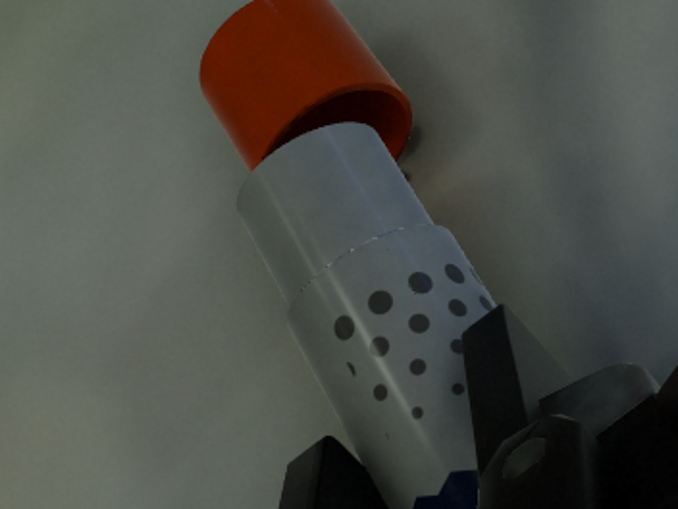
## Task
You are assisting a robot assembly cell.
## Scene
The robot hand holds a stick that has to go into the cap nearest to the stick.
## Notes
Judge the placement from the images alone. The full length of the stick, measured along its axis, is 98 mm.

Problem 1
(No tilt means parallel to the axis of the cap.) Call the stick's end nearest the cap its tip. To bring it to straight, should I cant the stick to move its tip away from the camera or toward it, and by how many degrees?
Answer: Tip away from the camera, 9°
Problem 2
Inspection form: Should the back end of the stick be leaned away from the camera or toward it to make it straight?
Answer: The back end should be leaned 9° toward the camera.
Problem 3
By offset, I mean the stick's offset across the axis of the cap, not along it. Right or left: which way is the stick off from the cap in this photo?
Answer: It's off to the left.
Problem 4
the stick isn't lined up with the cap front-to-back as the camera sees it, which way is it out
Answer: forward, toward the camera
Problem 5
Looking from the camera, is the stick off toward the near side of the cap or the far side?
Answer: Near side
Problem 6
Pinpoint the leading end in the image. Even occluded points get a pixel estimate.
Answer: (309, 175)
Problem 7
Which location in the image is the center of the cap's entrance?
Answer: (338, 151)
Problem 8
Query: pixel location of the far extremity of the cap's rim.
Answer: (362, 189)
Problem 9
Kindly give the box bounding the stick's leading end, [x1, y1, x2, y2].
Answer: [236, 122, 379, 225]
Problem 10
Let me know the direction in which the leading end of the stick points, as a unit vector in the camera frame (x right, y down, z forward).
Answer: [-0.47, -0.81, 0.34]
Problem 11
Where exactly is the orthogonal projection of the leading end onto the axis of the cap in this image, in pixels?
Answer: (361, 185)
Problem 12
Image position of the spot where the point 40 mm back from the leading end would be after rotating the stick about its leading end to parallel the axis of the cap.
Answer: (447, 384)
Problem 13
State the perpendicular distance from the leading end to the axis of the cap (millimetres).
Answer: 11.2 mm
